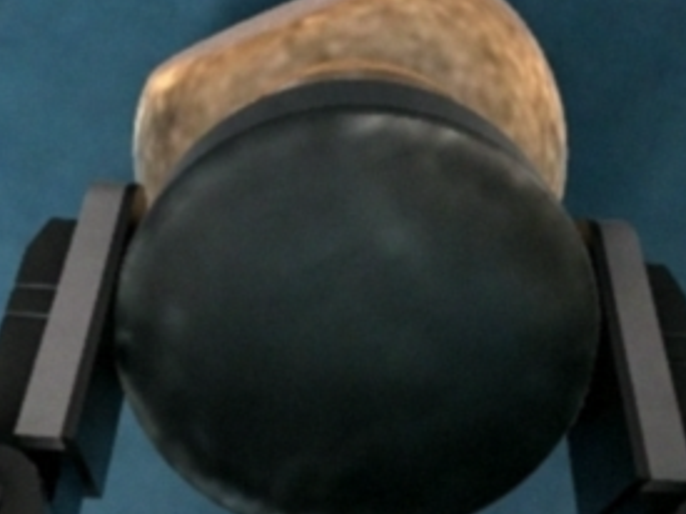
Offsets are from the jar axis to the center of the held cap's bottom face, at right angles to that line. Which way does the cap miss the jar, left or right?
left
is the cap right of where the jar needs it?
no
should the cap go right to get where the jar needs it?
yes
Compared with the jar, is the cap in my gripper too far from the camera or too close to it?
It's too far from the camera.
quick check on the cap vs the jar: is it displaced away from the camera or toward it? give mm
away from the camera, 4.9 mm
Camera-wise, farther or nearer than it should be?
Farther
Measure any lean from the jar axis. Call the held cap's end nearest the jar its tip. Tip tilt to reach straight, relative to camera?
3° away from the camera.
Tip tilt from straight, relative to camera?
3° toward the camera.
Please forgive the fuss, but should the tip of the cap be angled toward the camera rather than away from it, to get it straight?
No
